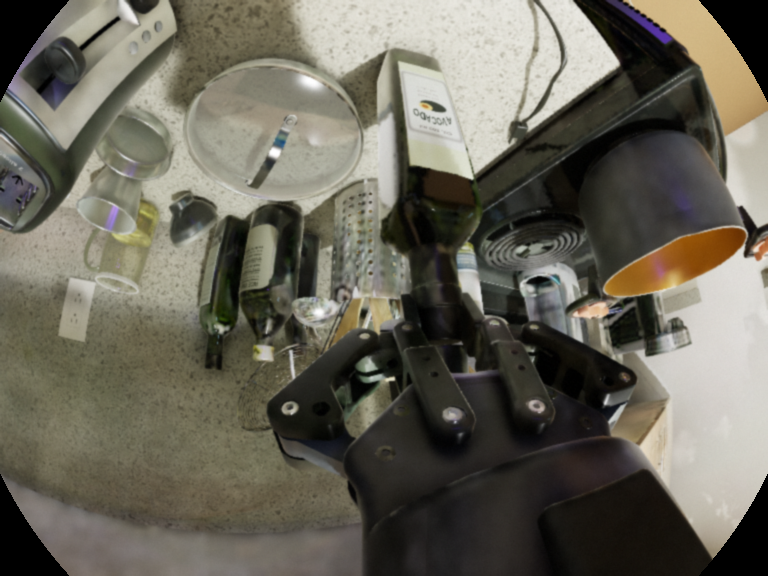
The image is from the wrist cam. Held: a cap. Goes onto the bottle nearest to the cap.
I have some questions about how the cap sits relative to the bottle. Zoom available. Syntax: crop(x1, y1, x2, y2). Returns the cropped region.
crop(380, 280, 480, 380)
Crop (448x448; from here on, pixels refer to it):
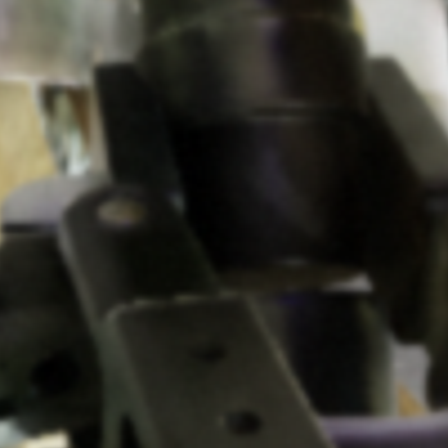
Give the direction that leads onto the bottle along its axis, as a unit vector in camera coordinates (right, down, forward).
[-0.02, -0.94, 0.34]
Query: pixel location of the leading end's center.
[266, 306]
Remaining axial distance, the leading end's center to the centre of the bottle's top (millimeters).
3 mm
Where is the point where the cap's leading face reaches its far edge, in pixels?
[267, 321]
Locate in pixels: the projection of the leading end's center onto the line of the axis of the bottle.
[267, 308]
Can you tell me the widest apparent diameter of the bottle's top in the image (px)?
199 px
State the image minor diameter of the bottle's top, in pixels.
30 px
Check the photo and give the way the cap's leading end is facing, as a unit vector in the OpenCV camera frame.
[-0.02, -0.94, 0.33]
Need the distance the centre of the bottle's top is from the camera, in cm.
16.2 cm
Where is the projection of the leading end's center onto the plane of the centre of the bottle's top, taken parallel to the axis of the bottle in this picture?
[264, 280]
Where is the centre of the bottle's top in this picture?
[266, 281]
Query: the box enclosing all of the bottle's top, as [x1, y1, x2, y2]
[167, 264, 365, 297]
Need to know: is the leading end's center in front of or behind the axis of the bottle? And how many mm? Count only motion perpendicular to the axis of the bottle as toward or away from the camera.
Can't tell exactly from this view: probably between 8 mm in front and 8 mm behind. I'd look again from closer, or from another side.
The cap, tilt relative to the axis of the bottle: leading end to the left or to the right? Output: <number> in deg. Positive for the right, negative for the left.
0
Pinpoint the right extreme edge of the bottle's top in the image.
[367, 273]
